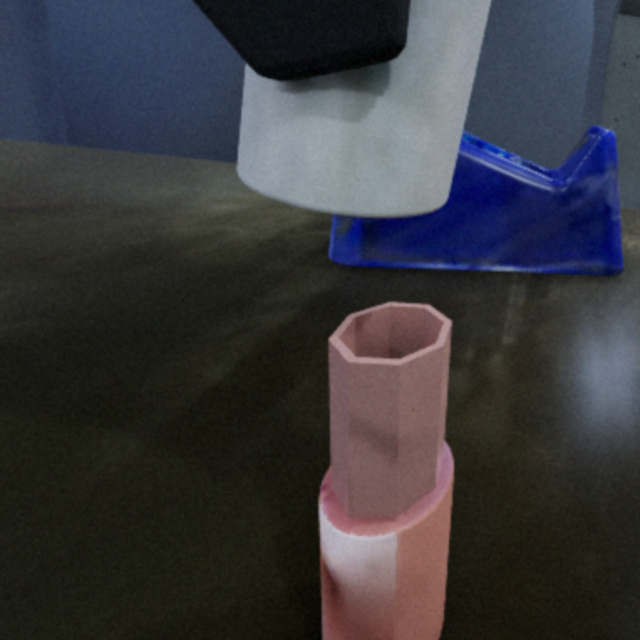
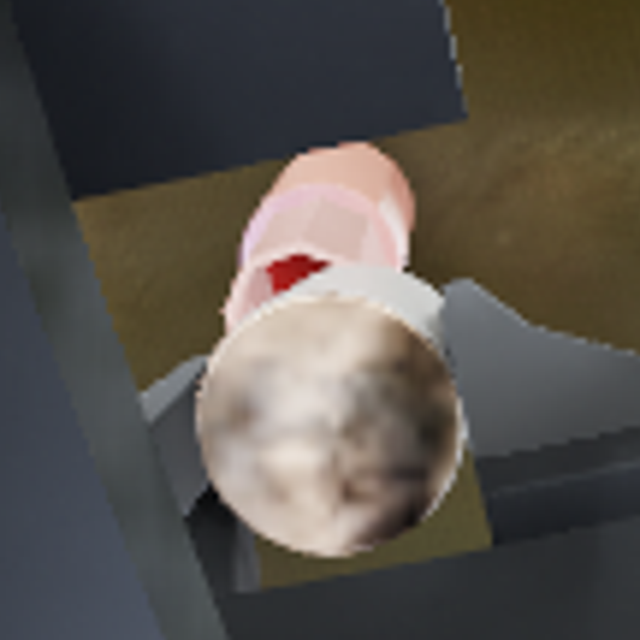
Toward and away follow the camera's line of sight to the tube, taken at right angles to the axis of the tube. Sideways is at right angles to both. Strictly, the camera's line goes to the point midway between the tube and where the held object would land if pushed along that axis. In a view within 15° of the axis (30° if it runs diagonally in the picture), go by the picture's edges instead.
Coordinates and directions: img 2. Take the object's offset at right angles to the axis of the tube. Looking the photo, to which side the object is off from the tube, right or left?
Right
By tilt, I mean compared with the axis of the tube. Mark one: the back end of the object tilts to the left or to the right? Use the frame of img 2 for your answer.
left
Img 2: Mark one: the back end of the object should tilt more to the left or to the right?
right
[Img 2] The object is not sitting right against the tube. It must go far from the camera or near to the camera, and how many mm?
Far from the camera, by 3 mm.
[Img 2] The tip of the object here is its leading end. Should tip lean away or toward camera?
toward
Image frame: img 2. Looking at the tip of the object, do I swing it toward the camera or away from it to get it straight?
Toward
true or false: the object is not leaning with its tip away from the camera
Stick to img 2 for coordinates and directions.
false
